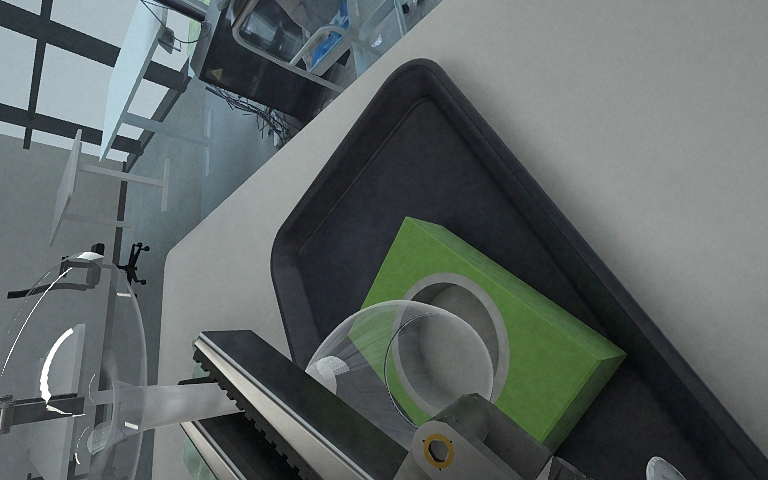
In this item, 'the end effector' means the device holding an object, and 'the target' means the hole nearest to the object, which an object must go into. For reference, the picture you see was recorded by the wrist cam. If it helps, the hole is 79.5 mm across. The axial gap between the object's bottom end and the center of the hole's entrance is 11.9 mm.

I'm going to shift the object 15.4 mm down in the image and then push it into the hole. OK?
No. That move goes the wrong way. Tilt the object's tail end 16° farther from the camera, pivoting on its leading end. Move the object 15.4 mm up in the image. Then guide it straight in.
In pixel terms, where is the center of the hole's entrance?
(442, 344)
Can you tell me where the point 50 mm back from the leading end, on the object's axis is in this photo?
(395, 376)
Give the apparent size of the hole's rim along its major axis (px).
129 px
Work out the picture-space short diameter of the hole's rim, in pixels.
99 px
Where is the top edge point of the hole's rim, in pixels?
(433, 283)
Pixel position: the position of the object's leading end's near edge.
(493, 366)
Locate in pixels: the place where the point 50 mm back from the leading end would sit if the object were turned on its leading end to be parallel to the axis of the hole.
(375, 380)
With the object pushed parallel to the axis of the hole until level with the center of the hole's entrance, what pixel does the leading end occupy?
(447, 369)
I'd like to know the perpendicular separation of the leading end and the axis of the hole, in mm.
15.4 mm
